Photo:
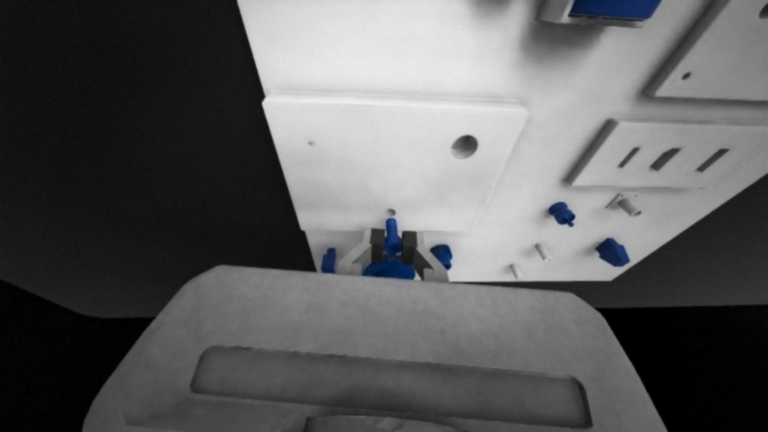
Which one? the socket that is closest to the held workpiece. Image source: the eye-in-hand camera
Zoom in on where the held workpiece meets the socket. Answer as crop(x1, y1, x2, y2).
crop(340, 180, 440, 280)
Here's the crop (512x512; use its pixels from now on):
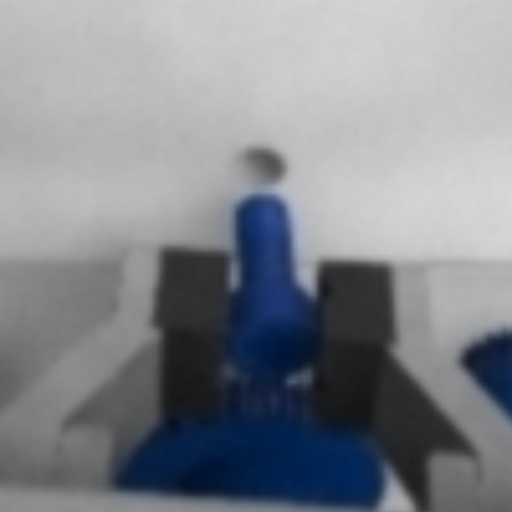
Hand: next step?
Tilt the held workpiece's rear end 5° away from the camera, pivoting on its leading end. Then guide it straight in.
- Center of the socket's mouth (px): (256, 170)
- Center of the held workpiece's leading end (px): (262, 213)
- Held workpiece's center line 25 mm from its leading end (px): (271, 335)
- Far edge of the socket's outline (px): (258, 190)
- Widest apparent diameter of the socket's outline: 57 px
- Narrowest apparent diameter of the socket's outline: 41 px
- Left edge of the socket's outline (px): (227, 172)
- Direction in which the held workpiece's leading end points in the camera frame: [-0.02, -0.64, 0.77]
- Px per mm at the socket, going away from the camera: 4.5
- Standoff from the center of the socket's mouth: 9.3 mm
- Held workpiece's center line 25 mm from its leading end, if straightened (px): (272, 345)
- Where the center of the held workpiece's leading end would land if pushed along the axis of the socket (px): (259, 171)
